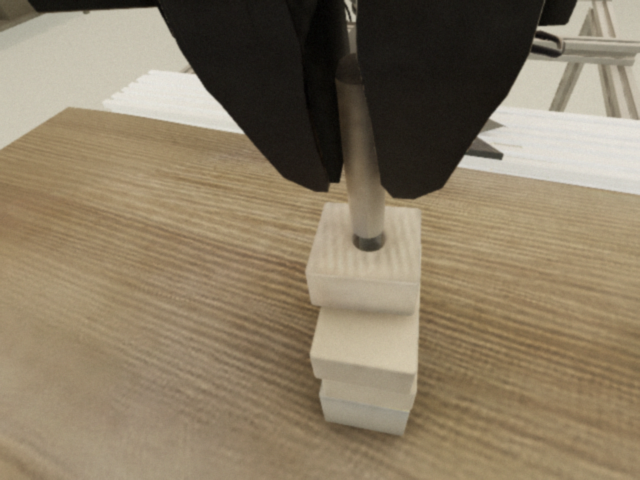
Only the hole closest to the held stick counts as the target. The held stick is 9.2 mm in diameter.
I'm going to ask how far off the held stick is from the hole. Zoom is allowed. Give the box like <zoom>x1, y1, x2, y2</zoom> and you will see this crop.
<zoom>300, 120, 460, 280</zoom>
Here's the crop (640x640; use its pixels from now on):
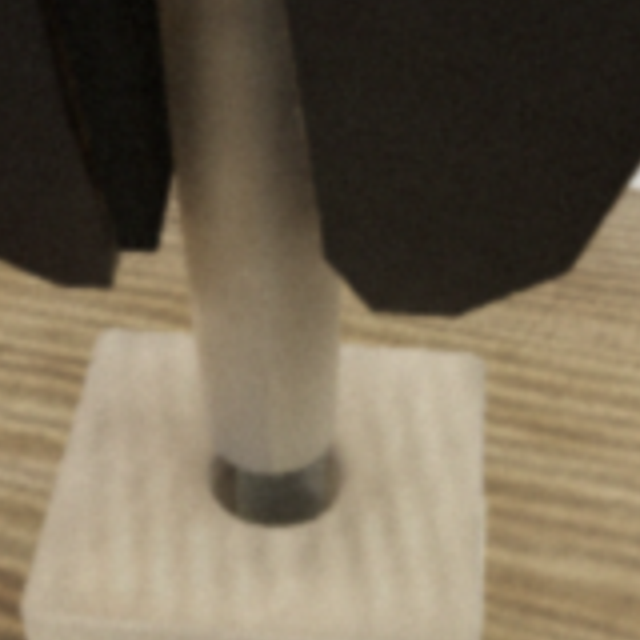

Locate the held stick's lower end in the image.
(271, 420)

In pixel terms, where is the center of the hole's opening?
(275, 471)

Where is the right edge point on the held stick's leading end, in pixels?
(339, 420)

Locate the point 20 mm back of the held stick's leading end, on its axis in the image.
(261, 227)

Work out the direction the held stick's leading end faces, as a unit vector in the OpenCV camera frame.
[0.14, 0.53, 0.84]

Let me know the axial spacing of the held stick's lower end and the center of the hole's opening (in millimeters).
5.4

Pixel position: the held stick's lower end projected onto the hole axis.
(276, 419)

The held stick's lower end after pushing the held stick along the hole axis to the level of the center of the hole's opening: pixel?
(270, 473)

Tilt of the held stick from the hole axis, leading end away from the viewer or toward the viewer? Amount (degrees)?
10.2° away

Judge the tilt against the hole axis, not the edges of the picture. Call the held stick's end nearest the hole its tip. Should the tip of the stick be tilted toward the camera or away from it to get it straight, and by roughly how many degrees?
Toward the camera, 10.2°

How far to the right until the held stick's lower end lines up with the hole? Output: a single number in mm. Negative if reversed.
0.3

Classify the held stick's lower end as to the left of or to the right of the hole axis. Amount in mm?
0.3 mm left

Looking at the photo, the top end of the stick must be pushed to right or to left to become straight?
right

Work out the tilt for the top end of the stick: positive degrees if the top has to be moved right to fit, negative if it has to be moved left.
+2.2°
